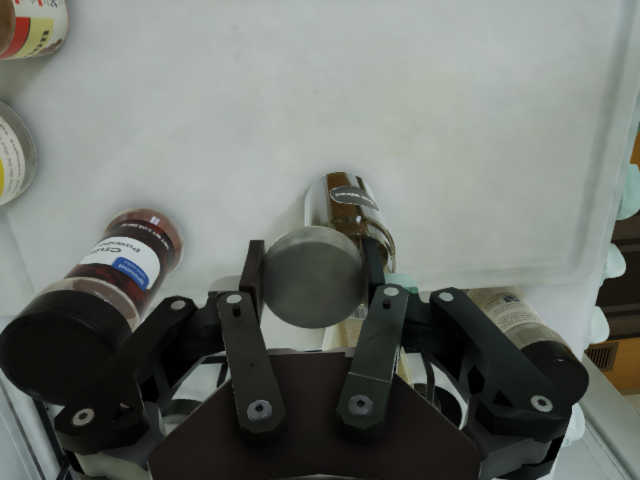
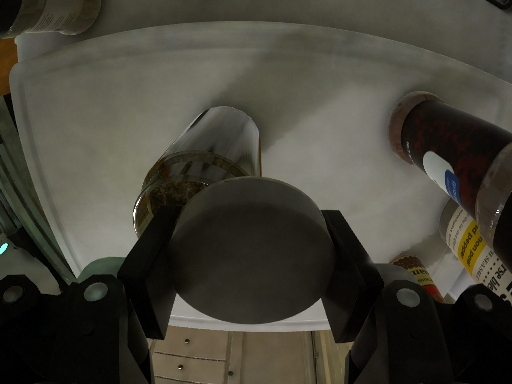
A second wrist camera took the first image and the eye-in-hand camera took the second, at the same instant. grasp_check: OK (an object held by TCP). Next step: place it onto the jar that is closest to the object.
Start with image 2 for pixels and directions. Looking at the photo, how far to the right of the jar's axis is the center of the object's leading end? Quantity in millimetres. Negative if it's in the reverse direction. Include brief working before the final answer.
Leading end at [250, 245], jar at [191, 233]
Gap along the axis ≈ 2.5 mm
Pushed straight on, it lands at [251, 240]
Its miss has a component of 60.0 px to the right
Scale that way ≈ 3.31 px/mm
Offset = 60.0 / 3.31 = 18.1 mm
=> 18.1
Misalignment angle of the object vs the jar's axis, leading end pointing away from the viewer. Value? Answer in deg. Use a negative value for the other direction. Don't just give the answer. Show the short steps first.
Leading end at [250, 245]
10 mm back along its center line: [251, 269]
If it were straight, that would be at [250, 270]
The difference has a component of 1.0 px toward the viewer
At about 2.58 px/mm, that's 1.0 / 2.58 = 0.4 mm
Its back end leans asin(0.4 / 10) = 2° that way, so its leading end points away from the viewer
=> 2
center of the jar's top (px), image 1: [353, 269]
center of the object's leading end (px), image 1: [313, 270]
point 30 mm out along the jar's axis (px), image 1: [360, 305]
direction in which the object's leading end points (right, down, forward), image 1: [-0.01, -0.45, 0.89]
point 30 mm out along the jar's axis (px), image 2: [166, 316]
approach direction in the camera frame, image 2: [0.01, -0.50, 0.87]
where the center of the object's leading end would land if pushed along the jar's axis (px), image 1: [313, 268]
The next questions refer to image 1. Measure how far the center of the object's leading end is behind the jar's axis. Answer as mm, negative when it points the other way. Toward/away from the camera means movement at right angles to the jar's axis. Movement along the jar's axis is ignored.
-3.2
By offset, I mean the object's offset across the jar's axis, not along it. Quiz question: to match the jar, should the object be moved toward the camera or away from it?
Away from it
